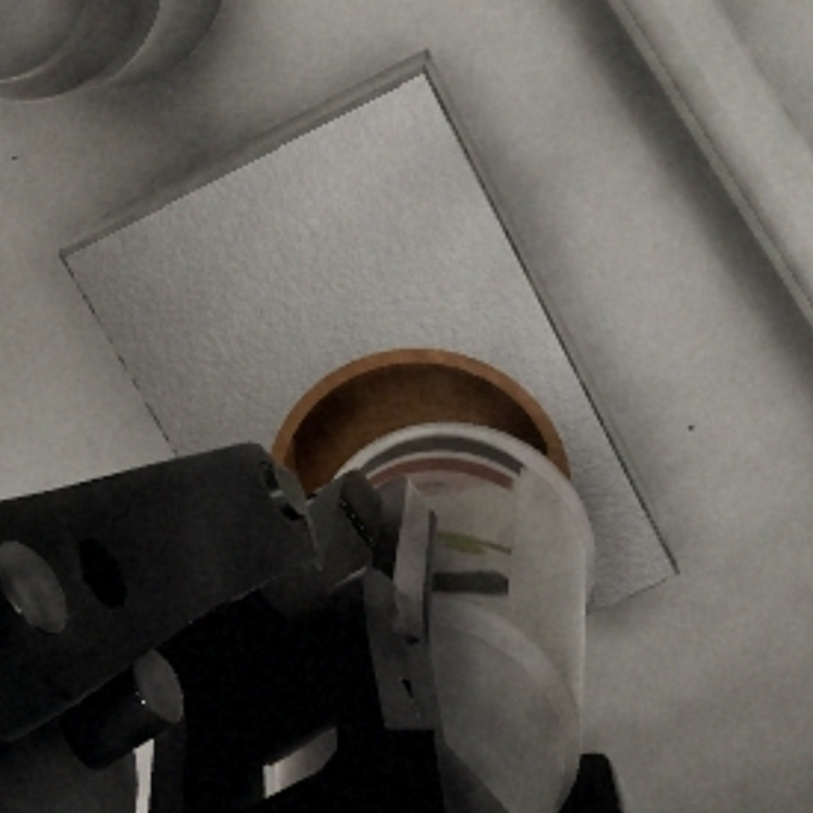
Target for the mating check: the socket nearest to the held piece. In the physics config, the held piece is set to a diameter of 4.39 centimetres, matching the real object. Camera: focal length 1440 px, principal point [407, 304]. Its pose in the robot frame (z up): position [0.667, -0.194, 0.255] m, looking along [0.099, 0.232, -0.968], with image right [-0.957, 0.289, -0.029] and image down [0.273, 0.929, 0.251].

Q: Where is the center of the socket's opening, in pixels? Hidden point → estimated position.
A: [417, 495]
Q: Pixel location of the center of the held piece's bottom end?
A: [452, 550]
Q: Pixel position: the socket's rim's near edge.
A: [420, 362]
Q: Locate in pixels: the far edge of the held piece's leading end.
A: [449, 674]
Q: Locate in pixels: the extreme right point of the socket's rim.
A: [556, 499]
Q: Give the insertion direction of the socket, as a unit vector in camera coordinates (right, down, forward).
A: [0.03, -0.25, 0.97]
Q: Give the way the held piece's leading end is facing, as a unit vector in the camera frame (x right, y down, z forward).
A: [0.11, -0.29, 0.95]
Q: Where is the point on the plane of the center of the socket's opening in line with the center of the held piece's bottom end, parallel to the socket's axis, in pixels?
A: [452, 526]
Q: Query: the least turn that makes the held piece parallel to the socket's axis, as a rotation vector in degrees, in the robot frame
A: [1, -5, 0]
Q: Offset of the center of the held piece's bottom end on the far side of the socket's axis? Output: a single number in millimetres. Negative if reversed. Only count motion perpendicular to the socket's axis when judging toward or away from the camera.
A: 5.3
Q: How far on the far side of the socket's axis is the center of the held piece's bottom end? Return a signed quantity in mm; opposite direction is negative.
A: 5.3
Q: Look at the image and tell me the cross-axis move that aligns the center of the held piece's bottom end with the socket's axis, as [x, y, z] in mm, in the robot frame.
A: [3.9, -6.8, 0.0]
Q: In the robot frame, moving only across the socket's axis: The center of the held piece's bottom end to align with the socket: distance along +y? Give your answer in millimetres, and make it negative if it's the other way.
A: -6.8
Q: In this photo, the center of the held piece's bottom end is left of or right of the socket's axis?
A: Right
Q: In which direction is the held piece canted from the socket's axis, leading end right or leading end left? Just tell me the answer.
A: Right
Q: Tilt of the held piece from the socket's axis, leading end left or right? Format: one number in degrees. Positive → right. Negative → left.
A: 5
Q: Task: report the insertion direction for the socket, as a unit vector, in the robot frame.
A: [0.00, 0.00, -1.00]
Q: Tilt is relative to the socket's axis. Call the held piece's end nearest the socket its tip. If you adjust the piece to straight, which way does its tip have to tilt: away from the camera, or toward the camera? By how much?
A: Away from the camera, 3 degrees
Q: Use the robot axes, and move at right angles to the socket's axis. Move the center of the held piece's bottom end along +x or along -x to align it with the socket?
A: +x
